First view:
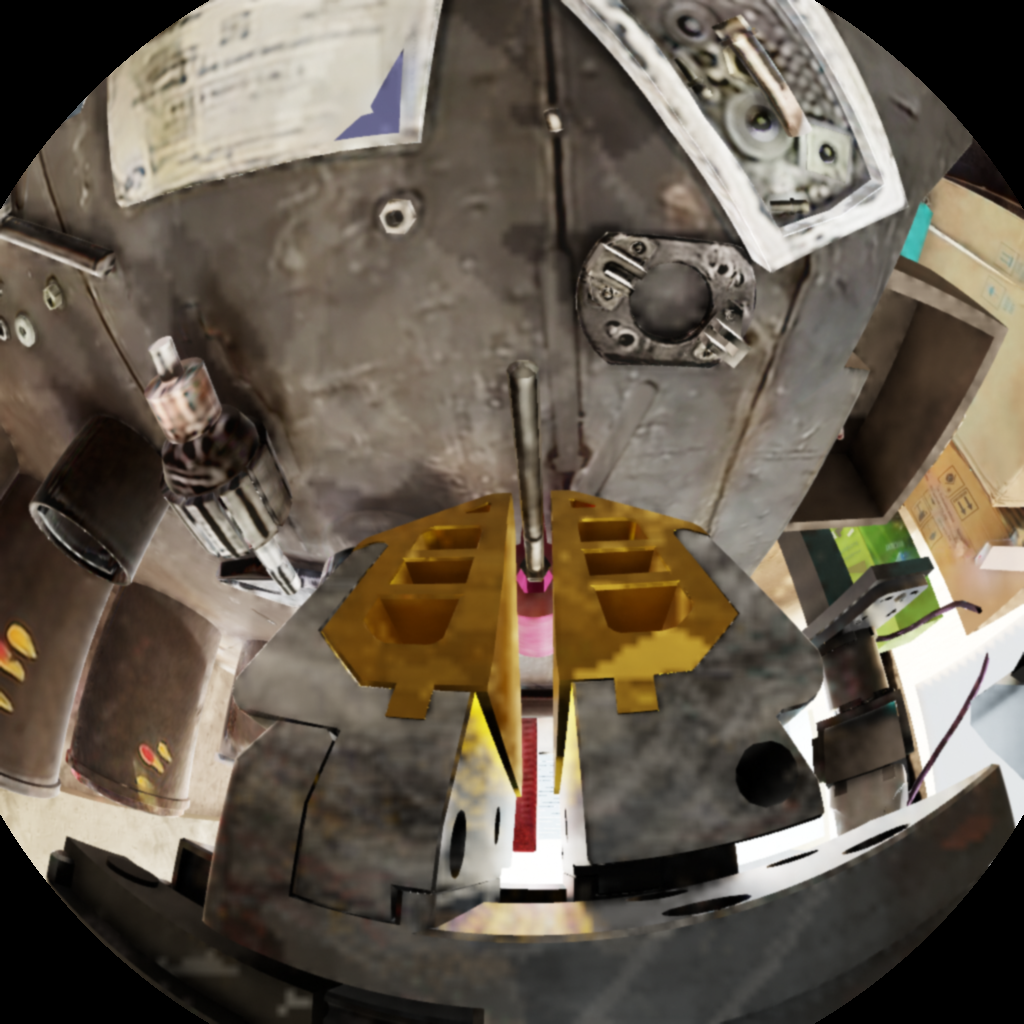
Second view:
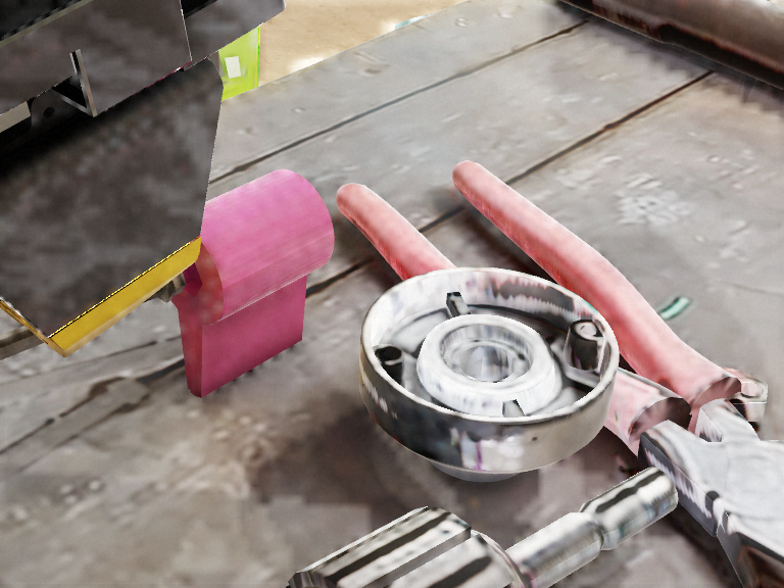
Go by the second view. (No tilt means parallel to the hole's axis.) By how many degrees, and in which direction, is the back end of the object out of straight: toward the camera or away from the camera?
3°, toward the camera
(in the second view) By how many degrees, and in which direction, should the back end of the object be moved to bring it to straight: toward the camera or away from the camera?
3°, away from the camera
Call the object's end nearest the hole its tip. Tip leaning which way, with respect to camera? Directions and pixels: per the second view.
Away from the camera.
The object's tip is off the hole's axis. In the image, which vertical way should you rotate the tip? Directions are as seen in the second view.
Up
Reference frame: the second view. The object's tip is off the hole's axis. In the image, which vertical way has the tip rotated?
Down
